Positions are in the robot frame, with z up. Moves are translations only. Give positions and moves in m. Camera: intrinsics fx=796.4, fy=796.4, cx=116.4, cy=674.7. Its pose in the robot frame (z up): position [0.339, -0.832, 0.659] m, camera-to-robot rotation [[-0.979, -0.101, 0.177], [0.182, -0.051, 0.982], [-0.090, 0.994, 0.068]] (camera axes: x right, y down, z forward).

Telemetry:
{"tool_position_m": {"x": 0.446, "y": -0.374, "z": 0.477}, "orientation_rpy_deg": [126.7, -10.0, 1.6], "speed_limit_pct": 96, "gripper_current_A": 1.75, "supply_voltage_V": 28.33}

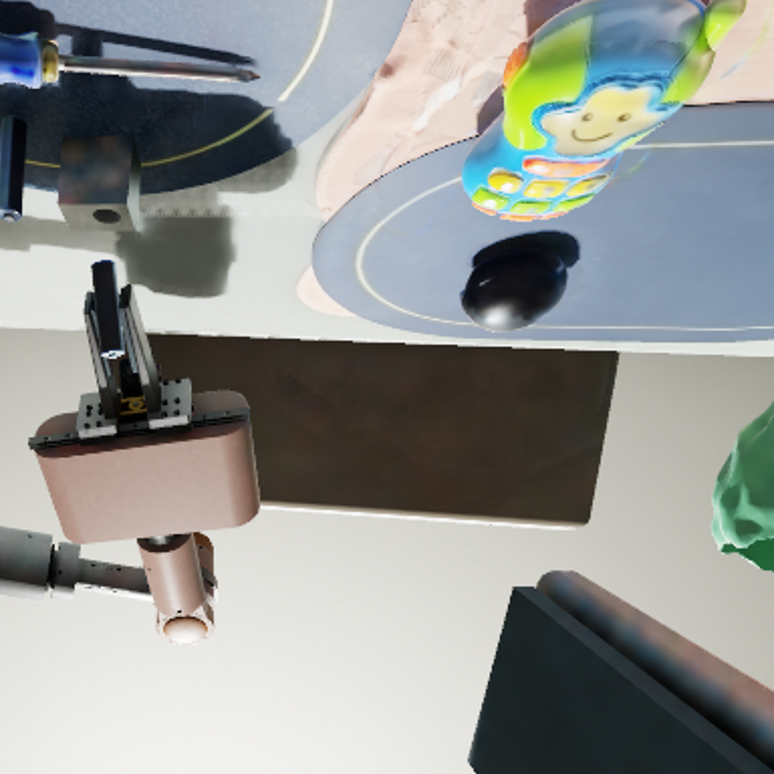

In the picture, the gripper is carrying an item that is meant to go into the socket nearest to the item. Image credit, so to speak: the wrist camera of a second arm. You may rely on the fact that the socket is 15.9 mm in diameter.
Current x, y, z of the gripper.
{"x": 0.446, "y": -0.374, "z": 0.477}
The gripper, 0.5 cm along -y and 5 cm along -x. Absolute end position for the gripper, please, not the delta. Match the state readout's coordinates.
{"x": 0.396, "y": -0.379, "z": 0.477}
